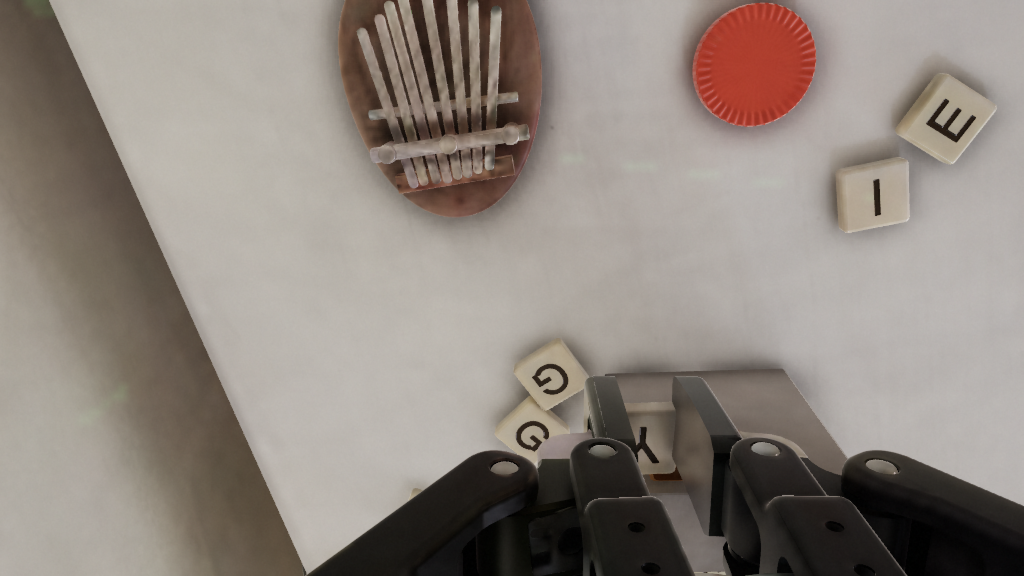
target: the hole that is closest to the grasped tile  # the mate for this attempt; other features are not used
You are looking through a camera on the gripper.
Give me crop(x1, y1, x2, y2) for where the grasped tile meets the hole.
crop(440, 246, 770, 576)
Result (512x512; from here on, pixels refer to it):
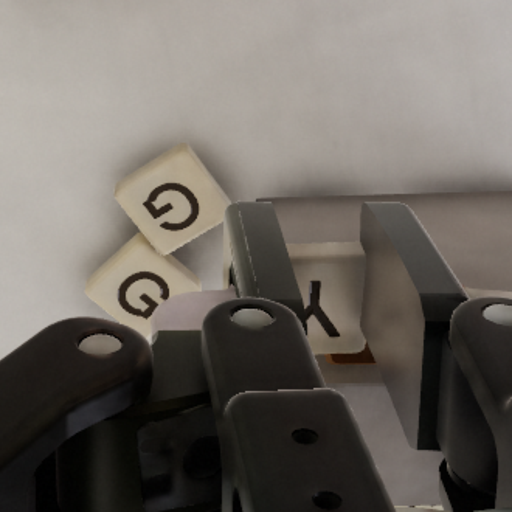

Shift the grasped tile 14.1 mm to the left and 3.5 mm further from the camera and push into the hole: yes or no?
No. That move goes the wrong way. Swing the grasped tile's back end 3° to the left, pivoting on its leading end. Twist it 5° clockwise, as seen from its back end. Move the grasped tile 14.1 mm to the right and 3.5 mm further from the camera. Then guide it straight in.
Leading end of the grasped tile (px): [305, 348]
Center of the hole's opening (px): [392, 351]
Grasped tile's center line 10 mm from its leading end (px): [309, 298]
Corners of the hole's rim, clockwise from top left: [327, 342], [449, 339], [459, 361], [332, 364]
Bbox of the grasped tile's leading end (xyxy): [246, 337, 366, 359]
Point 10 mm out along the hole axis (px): [394, 300]
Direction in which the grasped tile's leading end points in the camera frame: [0.01, 0.92, 0.39]
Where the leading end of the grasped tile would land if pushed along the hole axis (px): [305, 356]
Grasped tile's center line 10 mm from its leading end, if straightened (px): [306, 297]
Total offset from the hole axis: 14.5 mm
